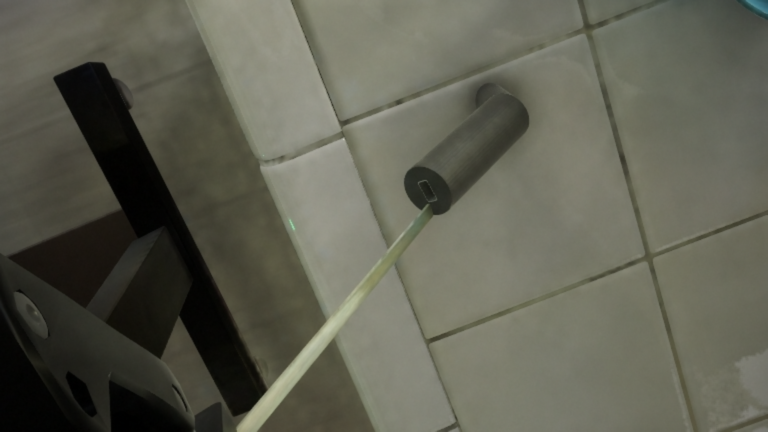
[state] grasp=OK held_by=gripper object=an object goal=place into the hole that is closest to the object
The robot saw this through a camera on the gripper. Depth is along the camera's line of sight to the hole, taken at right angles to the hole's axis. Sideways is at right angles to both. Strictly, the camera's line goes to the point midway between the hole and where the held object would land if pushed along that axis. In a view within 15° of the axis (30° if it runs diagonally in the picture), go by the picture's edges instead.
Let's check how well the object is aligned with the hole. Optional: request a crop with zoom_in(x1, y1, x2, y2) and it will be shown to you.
zoom_in(350, 150, 460, 260)
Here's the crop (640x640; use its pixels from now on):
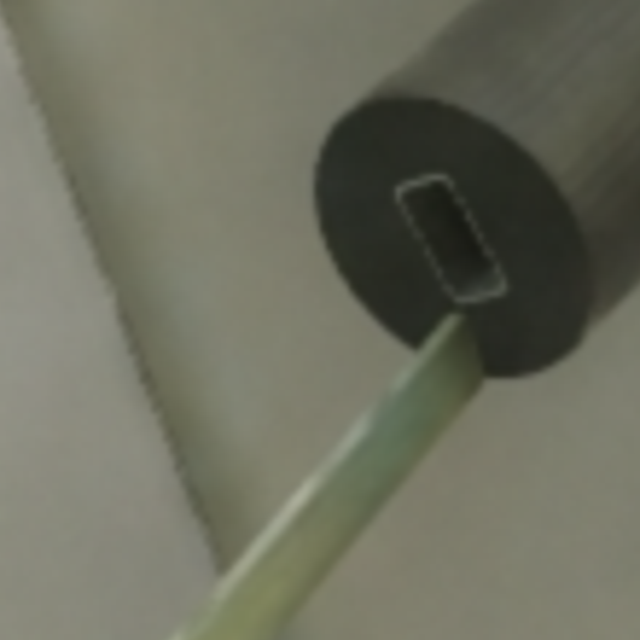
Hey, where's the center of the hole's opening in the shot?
(450, 239)
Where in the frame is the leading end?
(467, 348)
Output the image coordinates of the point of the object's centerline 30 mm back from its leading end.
(270, 584)
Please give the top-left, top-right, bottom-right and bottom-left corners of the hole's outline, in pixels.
(395, 191), (445, 177), (506, 287), (456, 300)
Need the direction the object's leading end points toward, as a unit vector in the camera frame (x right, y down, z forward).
[0.41, -0.44, 0.80]
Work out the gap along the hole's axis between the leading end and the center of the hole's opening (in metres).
0.001 m
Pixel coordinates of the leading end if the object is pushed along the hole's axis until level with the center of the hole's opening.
(479, 337)
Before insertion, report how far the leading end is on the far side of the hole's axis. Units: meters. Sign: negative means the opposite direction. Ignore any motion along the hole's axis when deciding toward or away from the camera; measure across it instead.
+0.004
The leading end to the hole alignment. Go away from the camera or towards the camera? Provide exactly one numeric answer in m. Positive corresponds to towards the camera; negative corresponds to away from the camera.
+0.004
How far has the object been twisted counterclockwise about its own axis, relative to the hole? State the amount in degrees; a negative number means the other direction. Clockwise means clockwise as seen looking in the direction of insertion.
-14.0
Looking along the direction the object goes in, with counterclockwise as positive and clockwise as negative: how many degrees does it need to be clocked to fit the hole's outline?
14.0°
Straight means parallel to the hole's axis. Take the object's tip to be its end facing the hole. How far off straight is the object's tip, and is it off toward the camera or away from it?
12.6°, away from the camera
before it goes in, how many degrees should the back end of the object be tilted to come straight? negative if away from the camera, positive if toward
-12.6°
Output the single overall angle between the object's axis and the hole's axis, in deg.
12.9°
